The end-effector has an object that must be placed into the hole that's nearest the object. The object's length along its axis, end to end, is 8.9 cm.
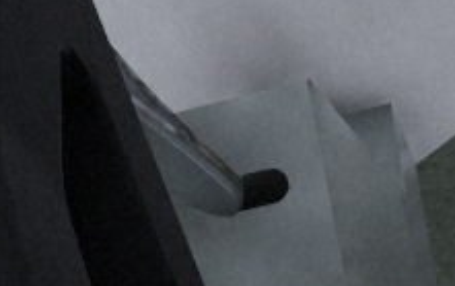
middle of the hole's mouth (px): [251, 190]
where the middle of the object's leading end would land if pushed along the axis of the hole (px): [232, 212]

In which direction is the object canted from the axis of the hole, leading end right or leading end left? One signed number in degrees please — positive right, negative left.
3.7

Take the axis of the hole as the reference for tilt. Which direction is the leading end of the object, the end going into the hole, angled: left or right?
right

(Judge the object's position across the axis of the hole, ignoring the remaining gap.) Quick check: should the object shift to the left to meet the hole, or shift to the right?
It should shift to the right.

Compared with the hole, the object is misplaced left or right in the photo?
Left

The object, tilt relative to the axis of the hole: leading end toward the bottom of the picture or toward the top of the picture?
down

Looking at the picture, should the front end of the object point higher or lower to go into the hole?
higher
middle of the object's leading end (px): [229, 209]
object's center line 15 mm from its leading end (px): [172, 157]
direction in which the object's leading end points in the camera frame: [0.48, 0.50, 0.73]
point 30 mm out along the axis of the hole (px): [151, 105]

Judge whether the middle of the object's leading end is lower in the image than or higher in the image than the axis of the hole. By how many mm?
lower, 2.1 mm

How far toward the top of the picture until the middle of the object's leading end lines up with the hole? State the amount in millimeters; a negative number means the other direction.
2.1
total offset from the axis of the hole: 3.1 mm
